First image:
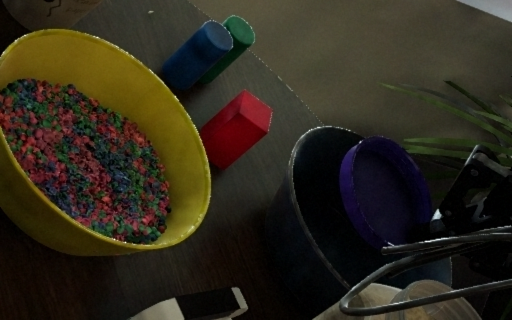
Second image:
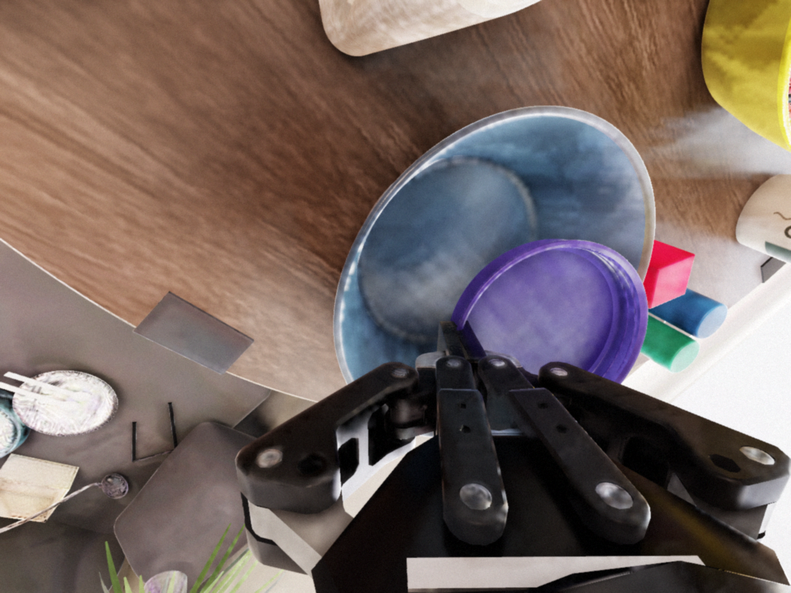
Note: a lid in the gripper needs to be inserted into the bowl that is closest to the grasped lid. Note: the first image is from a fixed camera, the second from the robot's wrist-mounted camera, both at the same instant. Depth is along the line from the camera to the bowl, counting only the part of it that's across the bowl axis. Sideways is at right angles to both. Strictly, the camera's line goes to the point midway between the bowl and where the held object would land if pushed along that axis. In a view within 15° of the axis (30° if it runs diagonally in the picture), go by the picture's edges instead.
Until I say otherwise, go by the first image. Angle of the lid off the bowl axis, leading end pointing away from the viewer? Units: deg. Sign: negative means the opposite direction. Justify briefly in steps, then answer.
Leading end at [378, 198]
10 mm back along its center line: [387, 194]
If it were straight, that would be at [387, 192]
The difference has a component of 0.6 px toward the viewer
At about 0.68 px/mm, that's 0.6 / 0.68 = 0.9 mm
Its back end leans asin(0.9 / 10) = 5° that way, so its leading end points away from the viewer
Answer: 5

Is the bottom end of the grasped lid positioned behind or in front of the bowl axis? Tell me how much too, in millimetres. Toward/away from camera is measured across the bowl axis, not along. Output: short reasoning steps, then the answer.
The first image: leading end at [378, 198], bowl at [373, 220]
The second image: leading end at [535, 331], bowl at [508, 305]
Let g be the gap along the axis, d the offset away from the first image's camera, and s the offset downward in the first image
s ≈ -11.1 mm
In the first image it looks 13.4 mm out along the axis: 0.84 g + 0.55 d = 13.4
In the second image it looks 1.7 mm across the axis (down is positive): 0.93 d + 0.36 s = 1.7
Solving: g = 11.9 mm, d = 6.1 mm
Answer: behind, 6.1 mm

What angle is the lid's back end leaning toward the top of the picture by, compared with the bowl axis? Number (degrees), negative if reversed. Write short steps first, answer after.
Leading end at [378, 198]
10 mm back along its center line: [387, 194]
If it were straight, that would be at [387, 192]
The difference has a component of 2.5 px toward the bottom of the picture
At about 1.29 px/mm, that's 2.5 / 1.29 = 1.9 mm
Its back end leans asin(1.9 / 10) = 11° that way, so its leading end points toward the top of the picture
Answer: -11

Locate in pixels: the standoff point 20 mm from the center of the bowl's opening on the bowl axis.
[390, 207]

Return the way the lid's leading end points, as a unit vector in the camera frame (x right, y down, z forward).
[-0.68, 0.33, 0.65]

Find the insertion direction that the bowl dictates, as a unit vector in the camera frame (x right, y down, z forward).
[-0.62, 0.52, 0.58]

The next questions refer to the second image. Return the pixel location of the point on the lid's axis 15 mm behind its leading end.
[553, 345]

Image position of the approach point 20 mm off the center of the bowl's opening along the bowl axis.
[535, 326]

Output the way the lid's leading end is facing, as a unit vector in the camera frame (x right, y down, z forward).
[-0.19, -0.34, 0.92]

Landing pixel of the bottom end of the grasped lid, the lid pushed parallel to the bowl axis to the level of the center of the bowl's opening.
[519, 318]

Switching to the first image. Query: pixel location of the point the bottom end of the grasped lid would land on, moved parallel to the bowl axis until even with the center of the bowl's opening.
[368, 206]
